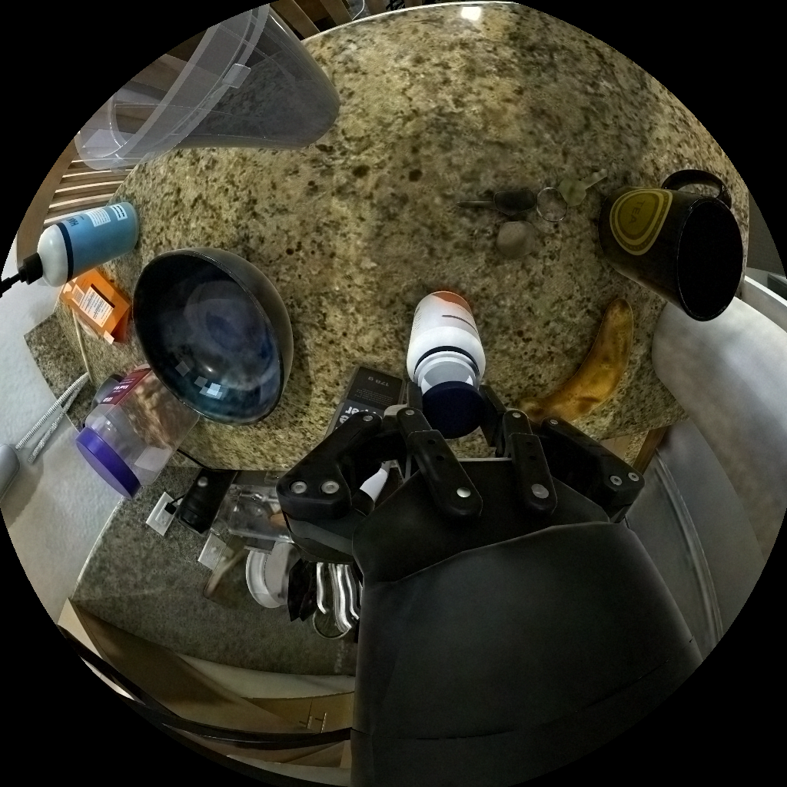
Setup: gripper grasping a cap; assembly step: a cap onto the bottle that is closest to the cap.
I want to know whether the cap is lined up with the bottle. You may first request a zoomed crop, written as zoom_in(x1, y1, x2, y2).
zoom_in(370, 320, 520, 470)
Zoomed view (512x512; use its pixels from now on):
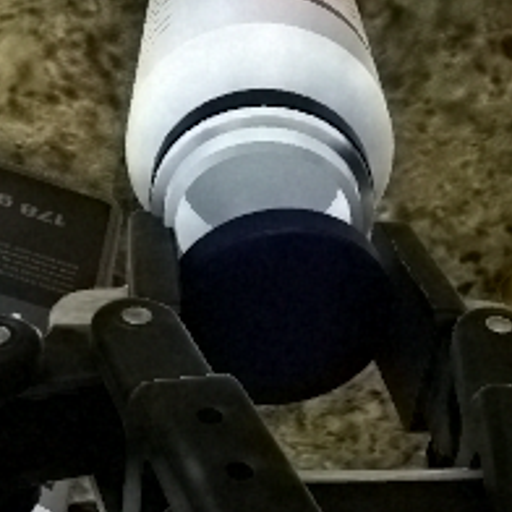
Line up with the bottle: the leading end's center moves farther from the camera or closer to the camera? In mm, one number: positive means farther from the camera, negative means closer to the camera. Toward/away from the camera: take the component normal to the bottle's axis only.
-13.0
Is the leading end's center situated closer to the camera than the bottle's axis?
No
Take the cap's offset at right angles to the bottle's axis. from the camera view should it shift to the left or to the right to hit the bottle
to the left
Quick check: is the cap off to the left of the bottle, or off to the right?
It's off to the right.
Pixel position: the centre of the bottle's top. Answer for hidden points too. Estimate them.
(263, 227)
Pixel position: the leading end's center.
(276, 301)
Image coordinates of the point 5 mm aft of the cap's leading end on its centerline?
(280, 320)
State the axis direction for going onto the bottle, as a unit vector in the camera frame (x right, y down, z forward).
[0.13, -0.61, 0.78]
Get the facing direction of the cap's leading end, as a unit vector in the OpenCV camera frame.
[0.03, -0.59, 0.80]
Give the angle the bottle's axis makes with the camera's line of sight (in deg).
36.1 degrees
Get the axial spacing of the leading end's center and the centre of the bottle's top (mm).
3.6 mm
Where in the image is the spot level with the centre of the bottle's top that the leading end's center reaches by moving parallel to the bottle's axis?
(275, 287)
